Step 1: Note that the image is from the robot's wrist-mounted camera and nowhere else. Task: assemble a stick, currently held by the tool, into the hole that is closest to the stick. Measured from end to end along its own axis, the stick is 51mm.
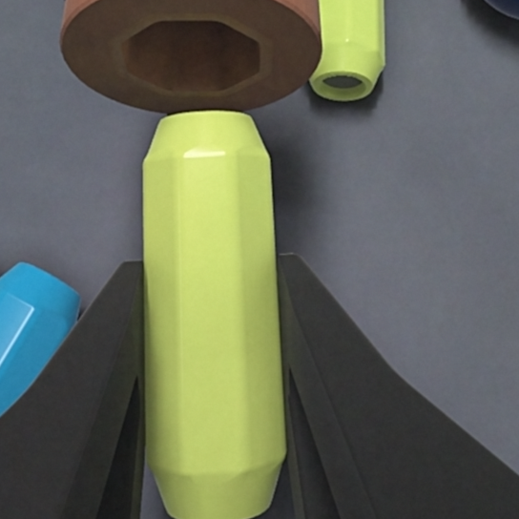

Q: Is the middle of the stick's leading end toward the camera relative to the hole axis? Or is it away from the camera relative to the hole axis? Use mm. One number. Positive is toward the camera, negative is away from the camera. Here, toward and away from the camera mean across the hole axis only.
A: -9
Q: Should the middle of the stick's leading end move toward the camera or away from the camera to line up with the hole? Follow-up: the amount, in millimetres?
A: toward, 9 mm
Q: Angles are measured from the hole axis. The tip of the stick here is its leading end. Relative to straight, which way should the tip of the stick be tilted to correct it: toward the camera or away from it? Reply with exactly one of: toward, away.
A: away
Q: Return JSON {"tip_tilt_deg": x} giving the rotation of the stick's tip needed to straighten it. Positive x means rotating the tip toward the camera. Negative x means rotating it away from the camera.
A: {"tip_tilt_deg": -17.0}
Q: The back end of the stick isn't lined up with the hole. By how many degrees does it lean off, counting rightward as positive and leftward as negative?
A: +3.5°
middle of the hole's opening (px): (192,58)
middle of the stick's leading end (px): (205,118)
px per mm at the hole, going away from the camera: 3.6
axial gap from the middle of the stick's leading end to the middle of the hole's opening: 5 mm
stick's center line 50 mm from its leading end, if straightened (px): (195,516)
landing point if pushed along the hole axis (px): (206,88)
